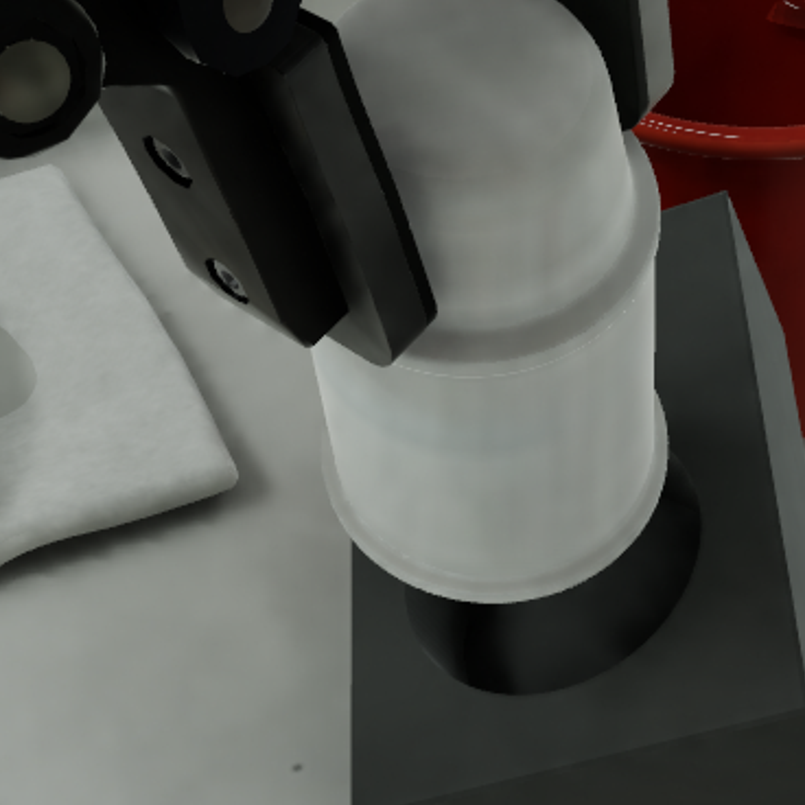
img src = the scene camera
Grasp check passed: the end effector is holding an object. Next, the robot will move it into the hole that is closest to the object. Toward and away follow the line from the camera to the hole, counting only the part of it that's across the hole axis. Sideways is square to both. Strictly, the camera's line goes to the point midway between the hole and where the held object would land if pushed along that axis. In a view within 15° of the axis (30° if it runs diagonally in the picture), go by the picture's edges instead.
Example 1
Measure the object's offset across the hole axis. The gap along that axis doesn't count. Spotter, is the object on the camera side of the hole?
Yes
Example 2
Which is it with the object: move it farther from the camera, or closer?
Move it farther from the camera, 2.7 mm.
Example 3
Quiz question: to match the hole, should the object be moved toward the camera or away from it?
Away from it
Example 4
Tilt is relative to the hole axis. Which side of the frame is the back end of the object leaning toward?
Right
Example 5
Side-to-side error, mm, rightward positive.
2.4 mm
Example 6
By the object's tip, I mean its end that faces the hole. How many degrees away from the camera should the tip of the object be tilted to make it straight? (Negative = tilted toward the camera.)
-16°
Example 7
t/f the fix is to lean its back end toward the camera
false
